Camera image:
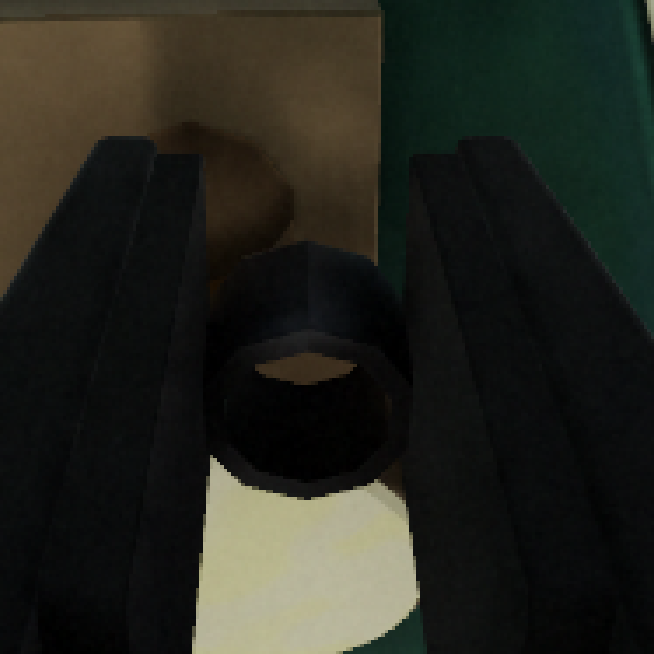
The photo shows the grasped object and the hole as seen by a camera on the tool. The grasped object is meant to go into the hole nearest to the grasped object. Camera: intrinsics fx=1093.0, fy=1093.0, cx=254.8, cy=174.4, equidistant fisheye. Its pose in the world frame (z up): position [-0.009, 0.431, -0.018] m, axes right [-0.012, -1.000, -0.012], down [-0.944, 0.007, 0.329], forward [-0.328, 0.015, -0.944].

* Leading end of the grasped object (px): [305, 325]
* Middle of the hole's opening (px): [193, 222]
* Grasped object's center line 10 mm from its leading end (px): [307, 413]
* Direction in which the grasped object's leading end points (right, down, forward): [0.02, -0.46, 0.89]
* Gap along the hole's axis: 12.0 mm
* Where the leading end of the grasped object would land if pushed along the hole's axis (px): [300, 259]
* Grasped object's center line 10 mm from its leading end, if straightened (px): [309, 395]
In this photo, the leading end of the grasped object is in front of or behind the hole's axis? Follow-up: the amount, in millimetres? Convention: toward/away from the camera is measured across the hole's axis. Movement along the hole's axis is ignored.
2.9 mm behind
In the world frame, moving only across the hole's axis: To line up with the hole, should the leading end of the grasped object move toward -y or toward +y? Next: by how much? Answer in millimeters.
8.8 mm +y
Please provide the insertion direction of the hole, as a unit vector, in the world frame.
[0.00, 0.00, -1.00]
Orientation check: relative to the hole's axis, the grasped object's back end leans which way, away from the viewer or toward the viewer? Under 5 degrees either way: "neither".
Away
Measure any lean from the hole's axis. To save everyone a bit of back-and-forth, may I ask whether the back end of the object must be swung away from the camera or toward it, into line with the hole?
Toward
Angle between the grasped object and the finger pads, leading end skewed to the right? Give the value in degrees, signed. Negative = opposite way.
0
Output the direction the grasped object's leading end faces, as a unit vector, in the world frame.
[0.14, -0.01, -0.99]
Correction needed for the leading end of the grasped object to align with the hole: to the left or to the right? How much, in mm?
8.9 mm left
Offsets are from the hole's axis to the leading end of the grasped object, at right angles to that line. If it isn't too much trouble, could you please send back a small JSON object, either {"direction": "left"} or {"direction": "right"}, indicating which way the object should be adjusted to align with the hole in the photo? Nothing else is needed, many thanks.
{"direction": "left"}
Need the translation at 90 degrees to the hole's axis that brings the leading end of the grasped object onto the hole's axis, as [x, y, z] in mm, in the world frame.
[3.4, 8.8, 0.0]
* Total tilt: 8 degrees
